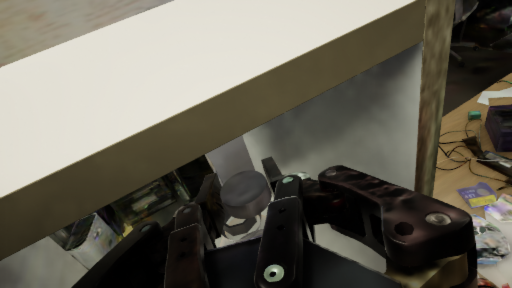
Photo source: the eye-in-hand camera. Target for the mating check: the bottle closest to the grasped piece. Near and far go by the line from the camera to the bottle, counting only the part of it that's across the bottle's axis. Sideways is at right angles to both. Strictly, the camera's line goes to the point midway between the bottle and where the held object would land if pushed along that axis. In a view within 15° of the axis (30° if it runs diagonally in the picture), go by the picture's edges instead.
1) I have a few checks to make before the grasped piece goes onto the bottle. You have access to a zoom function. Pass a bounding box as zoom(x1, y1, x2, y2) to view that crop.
zoom(180, 160, 290, 270)
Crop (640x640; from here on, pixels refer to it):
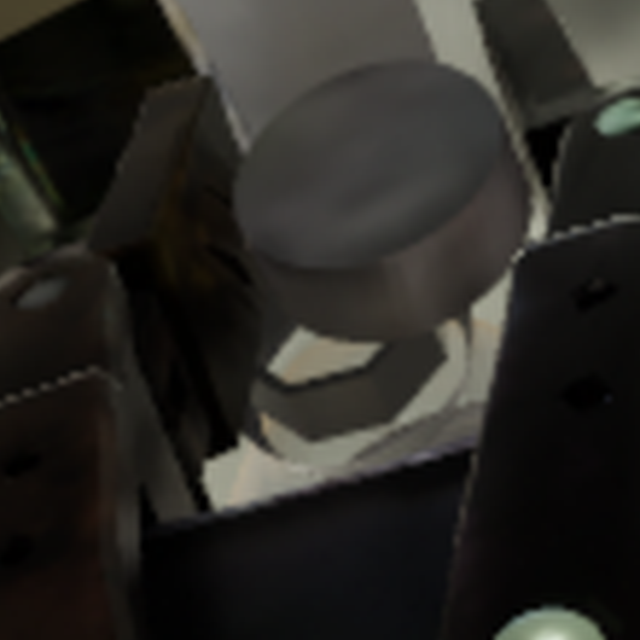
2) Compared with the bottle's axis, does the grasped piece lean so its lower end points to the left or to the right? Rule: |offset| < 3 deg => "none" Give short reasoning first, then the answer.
Lower end at (400, 231)
10 mm back along its center line: (368, 163)
If it were straight, that would be at (370, 162)
The difference has a component of 1.1 px to the left
At about 10.37 px/mm, that's 1.1 / 10.37 = 0.1 mm
Its back end leans asin(0.1 / 10) = 1° that way, so its lower end points to the right
So: none
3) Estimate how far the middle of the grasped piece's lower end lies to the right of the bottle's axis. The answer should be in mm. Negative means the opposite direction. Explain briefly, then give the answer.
Lower end at (400, 231), bottle at (325, 303)
Gap along the axis ≈ 6.1 mm
Pushed straight on, it lands at (417, 271)
Its miss has a component of 97.4 px to the right
Scale that way ≈ 9.85 px/mm
Offset = 97.4 / 9.85 = 9.9 mm
So: +9.9
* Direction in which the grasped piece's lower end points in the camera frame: [0.29, 0.78, 0.56]
